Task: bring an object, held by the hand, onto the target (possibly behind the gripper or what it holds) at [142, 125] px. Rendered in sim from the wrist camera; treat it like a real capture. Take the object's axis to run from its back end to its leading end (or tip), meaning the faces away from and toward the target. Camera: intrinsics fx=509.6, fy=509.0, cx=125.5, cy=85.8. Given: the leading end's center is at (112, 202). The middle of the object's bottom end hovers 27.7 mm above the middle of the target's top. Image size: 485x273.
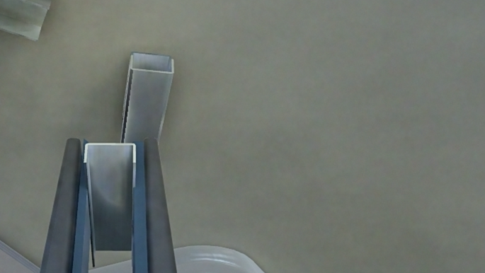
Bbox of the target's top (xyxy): [117, 69, 174, 171]
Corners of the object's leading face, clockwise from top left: (85, 143), (135, 143), (133, 249), (93, 248)
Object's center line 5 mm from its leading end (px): (111, 217)
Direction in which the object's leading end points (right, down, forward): [0.00, -0.67, 0.74]
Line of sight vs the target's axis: 50°
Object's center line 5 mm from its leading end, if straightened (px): (110, 218)
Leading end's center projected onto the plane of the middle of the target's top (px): (118, 127)

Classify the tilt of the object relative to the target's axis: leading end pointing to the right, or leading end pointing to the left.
Left

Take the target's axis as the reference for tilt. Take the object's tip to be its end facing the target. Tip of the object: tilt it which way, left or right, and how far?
3° to the right

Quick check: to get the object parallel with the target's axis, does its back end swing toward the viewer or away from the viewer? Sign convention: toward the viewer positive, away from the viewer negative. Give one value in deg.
-4

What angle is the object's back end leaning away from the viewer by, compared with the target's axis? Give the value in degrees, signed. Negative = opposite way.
-4

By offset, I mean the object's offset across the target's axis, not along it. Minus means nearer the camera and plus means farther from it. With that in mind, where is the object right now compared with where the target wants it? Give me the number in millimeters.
+1.6 mm

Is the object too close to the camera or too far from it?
Too far

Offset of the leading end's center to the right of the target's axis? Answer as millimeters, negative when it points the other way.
-7.7

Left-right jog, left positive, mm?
-7.7 mm

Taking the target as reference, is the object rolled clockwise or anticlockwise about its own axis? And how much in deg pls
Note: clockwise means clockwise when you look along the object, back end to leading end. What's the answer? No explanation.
5° anticlockwise
